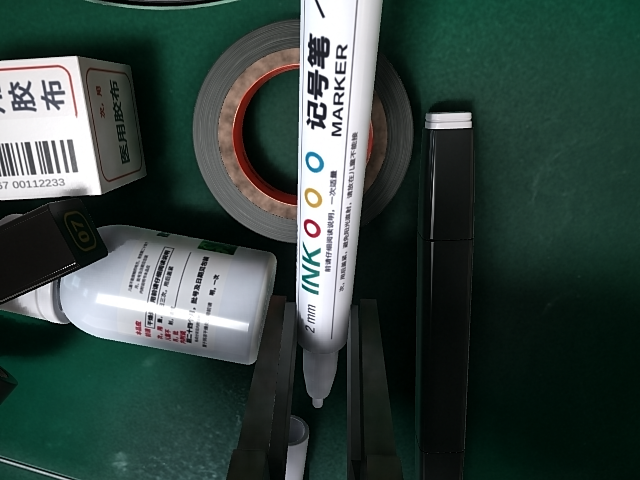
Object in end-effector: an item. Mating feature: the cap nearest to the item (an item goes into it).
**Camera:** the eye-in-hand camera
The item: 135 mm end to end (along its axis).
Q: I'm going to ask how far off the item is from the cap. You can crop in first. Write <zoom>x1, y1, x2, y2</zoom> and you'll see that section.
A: <zoom>210, 280, 410, 480</zoom>
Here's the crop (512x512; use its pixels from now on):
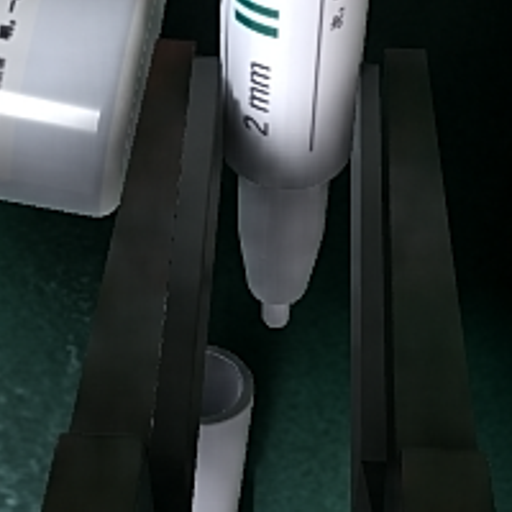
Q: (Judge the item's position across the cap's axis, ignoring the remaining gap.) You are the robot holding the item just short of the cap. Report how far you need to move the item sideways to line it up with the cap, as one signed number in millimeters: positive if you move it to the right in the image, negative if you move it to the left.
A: -8.8 mm
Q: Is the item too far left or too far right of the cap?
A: right
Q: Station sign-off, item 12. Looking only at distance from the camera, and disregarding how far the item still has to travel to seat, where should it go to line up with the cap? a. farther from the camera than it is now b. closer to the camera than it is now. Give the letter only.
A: a
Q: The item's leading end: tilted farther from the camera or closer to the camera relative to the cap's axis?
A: farther
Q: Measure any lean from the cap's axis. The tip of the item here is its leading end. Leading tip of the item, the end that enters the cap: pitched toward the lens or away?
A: Away
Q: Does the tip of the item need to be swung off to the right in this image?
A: No.
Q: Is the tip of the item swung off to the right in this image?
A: Yes.
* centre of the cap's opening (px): (199, 383)
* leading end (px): (275, 322)
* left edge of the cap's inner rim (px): (157, 378)
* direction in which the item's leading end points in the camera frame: [-0.04, 0.81, 0.59]
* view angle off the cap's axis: 45°
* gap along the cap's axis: 1.62 cm
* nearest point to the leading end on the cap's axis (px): (209, 287)
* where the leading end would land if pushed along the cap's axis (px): (262, 419)
